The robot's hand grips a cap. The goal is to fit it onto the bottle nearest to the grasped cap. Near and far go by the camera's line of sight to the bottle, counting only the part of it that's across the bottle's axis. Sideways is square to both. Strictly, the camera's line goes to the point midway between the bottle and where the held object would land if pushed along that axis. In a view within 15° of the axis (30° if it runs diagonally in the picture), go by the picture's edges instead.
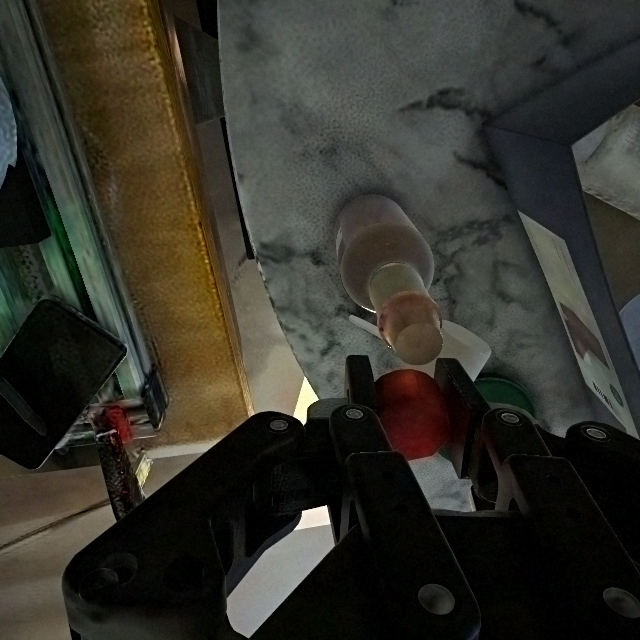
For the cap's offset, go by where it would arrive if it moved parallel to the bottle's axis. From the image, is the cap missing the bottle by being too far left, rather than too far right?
Yes
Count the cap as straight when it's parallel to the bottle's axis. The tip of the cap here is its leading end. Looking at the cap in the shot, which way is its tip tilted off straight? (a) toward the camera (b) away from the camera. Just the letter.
a
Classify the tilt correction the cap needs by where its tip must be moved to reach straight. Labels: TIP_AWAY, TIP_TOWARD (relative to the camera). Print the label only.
TIP_AWAY
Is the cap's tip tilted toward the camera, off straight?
Yes.
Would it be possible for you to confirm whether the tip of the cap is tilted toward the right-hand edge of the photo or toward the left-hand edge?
It is tilted toward the right-hand edge.
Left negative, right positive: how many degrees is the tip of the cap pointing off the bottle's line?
3°
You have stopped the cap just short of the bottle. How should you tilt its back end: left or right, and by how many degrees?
Right, 3°
